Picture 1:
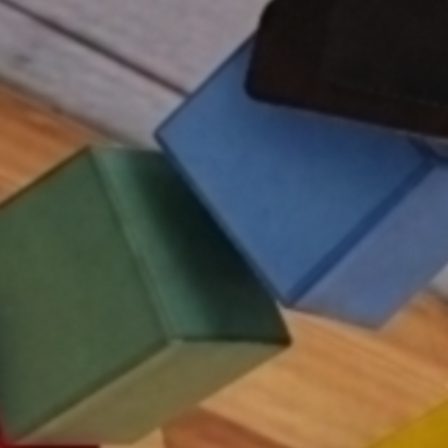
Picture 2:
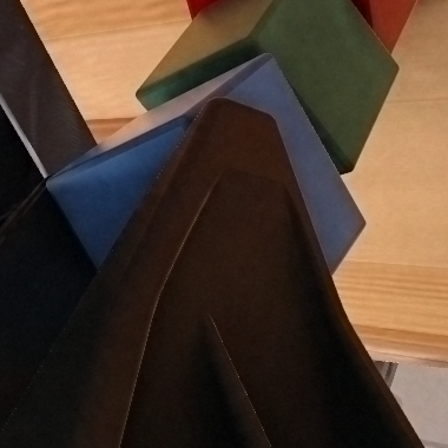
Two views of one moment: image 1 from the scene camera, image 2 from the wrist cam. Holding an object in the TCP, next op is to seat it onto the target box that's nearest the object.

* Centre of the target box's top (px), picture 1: [195, 243]
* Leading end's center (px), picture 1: [263, 235]
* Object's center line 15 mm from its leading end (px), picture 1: [345, 156]
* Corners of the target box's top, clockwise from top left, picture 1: [88, 138], [216, 151], [299, 345], [173, 341]
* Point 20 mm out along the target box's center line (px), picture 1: [312, 168]
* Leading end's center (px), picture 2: [247, 166]
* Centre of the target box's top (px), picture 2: [236, 132]
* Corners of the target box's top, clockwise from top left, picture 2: [129, 95], [249, 37], [356, 174], [226, 210]
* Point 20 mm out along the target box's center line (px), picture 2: [186, 213]
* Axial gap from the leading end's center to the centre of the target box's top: 7.5 mm
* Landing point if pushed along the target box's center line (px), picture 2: [264, 137]
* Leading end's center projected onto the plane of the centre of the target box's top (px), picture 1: [220, 262]

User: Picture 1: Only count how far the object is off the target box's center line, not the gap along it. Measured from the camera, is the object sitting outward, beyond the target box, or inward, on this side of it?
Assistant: Outward

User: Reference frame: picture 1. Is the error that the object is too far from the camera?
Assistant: Yes

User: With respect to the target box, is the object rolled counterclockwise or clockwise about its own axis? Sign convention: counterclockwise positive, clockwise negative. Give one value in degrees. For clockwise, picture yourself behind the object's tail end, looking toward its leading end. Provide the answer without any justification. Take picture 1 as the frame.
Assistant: 0

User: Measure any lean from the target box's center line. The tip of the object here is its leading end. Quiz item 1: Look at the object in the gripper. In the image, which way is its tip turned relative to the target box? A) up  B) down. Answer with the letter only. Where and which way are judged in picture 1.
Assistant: B

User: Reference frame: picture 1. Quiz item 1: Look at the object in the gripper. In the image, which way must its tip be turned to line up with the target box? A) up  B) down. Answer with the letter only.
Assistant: A

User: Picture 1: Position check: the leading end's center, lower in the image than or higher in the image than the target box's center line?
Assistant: Lower

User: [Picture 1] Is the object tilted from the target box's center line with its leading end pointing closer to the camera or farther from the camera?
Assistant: Closer

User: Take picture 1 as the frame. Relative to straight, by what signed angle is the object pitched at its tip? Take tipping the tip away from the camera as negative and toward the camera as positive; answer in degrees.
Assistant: +12°

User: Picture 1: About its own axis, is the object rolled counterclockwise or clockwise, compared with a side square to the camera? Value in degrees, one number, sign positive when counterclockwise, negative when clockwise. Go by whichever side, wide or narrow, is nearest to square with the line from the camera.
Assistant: -23

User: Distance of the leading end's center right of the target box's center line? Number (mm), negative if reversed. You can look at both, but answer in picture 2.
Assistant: +4.3

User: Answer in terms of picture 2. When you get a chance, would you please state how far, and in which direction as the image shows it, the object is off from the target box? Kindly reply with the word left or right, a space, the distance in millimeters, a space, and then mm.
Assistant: right 4.3 mm
